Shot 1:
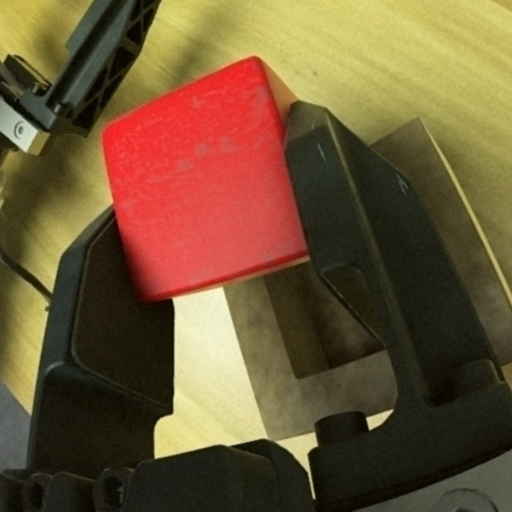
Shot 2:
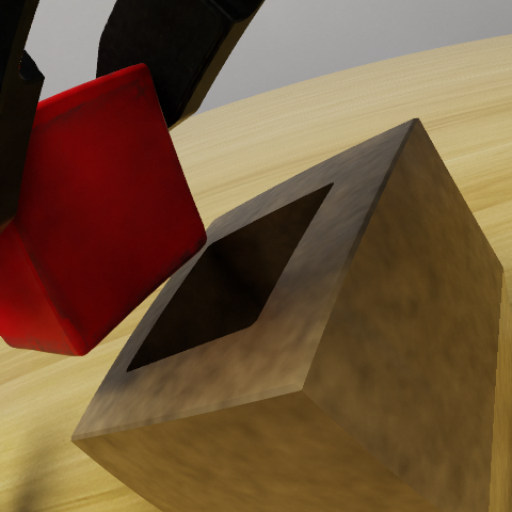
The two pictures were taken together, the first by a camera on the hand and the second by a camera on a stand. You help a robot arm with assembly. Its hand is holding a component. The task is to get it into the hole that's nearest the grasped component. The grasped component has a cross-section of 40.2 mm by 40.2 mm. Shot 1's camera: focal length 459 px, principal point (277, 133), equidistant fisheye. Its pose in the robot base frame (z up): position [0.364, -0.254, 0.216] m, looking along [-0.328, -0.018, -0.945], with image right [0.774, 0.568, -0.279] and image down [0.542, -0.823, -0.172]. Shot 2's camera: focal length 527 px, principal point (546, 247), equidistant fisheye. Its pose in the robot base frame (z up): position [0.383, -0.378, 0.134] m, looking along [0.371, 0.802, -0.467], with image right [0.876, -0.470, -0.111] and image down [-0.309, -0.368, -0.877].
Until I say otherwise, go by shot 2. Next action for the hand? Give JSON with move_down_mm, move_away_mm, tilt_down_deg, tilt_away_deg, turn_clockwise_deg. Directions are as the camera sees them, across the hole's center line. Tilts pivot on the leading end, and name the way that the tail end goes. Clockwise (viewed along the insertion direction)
{"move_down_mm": -22.6, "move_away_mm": -18.4, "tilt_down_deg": 14, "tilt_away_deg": 6, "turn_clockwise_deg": -6}
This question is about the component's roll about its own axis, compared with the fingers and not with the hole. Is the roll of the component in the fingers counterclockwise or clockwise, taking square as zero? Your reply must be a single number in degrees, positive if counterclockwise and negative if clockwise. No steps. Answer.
-5
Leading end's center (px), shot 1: (261, 198)
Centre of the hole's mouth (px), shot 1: (337, 285)
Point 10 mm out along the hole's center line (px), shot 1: (321, 283)
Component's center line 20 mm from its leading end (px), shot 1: (233, 191)
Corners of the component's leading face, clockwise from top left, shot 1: (182, 156), (306, 104), (355, 245), (218, 288)
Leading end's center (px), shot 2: (102, 297)
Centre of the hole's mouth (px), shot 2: (225, 274)
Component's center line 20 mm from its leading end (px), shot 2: (61, 210)
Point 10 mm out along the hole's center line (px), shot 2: (193, 235)
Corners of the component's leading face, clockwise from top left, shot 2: (6, 350), (116, 256), (214, 241), (84, 361)
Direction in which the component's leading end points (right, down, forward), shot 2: [0.16, 0.87, 0.47]
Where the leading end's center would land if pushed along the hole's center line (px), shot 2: (136, 334)
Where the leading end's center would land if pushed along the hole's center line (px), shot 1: (282, 206)
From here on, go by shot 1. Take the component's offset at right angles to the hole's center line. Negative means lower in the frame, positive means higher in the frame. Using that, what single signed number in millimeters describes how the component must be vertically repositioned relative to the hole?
-17.3 mm
